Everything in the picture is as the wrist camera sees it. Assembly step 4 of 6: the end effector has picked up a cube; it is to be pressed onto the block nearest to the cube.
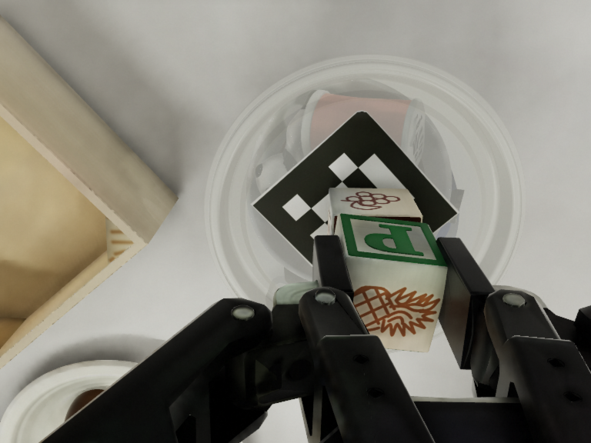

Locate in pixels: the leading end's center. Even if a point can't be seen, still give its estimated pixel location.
(374, 257)
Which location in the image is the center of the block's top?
(375, 256)
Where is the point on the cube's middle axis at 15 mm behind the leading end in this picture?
(381, 281)
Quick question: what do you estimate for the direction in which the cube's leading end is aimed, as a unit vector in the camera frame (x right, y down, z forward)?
[-0.01, -0.41, 0.91]
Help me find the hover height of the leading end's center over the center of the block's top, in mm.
2.3
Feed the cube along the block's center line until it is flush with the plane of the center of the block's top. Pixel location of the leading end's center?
(374, 254)
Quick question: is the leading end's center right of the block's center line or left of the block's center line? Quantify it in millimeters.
0.2 mm left
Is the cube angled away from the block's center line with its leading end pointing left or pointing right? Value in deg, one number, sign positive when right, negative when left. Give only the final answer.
0
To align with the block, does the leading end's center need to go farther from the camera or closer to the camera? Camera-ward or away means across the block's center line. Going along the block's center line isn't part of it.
farther
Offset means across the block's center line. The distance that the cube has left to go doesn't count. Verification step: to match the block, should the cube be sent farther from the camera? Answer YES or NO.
YES
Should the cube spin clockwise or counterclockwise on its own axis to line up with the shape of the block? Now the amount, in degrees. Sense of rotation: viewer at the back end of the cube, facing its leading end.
7 deg counterclockwise
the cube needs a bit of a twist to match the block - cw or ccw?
ccw
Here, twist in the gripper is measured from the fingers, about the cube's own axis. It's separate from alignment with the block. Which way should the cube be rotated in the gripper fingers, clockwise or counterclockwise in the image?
Counterclockwise
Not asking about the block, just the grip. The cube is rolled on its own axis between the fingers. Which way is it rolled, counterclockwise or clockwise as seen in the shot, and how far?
Clockwise, 6°
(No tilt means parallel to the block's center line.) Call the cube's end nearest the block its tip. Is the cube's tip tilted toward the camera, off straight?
Yes.
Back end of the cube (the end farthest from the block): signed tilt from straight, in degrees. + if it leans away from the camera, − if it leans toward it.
4°
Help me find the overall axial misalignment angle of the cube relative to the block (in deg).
4
